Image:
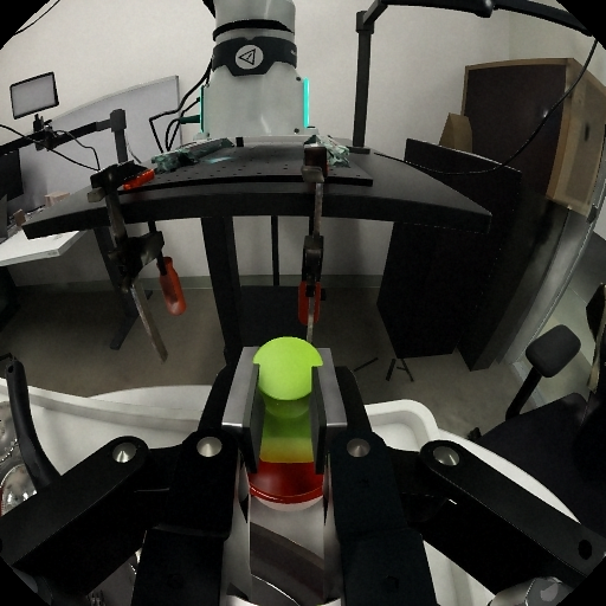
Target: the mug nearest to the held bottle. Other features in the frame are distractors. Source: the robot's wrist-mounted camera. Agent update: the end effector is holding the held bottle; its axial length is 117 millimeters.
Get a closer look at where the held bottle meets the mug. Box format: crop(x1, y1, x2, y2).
crop(70, 250, 420, 600)
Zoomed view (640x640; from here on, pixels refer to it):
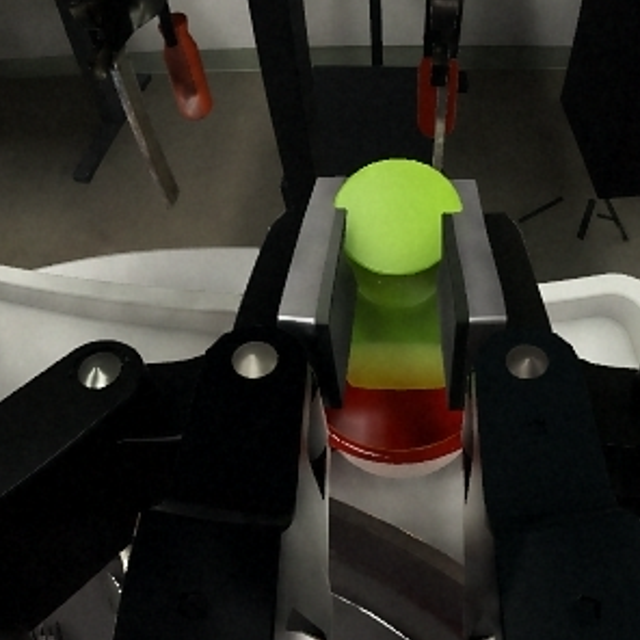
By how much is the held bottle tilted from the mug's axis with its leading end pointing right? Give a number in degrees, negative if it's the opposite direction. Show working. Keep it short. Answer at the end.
Leading end at [400, 352]
50 mm back along its center line: [399, 319]
If it were straight, that would be at [398, 288]
The difference has a component of 0.1 px right
At about 3.54 px/mm, that's 0.1 / 3.54 = 0.0 mm
Its top leans asin(0.0 / 50) = 0° that way
Final answer: 0
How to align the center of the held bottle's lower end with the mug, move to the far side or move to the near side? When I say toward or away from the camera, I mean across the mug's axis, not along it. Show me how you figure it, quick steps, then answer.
Leading end at [400, 352], mug at [398, 348]
Gap along the axis ≈ 6.2 mm
Pushed straight in, it lands at [400, 358]
Its miss has a component of 9.9 px to the near side
Scale that way ≈ 2.33 px/mm
Offset = 9.9 / 2.33 = 4.2 mm
Final answer: Far side
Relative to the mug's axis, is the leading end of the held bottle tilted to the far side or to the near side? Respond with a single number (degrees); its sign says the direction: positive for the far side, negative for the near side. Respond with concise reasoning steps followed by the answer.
If it were straight, the held bottle would be seen about 22° from end-on
It's seen about 11° from end-on
Its top leans 22 - 11 = 11° to the near side, so its leading end points to the far side
Final answer: 11
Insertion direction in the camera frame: [-0.03, 0.79, 0.62]
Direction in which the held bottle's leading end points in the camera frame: [-0.04, 0.65, 0.76]
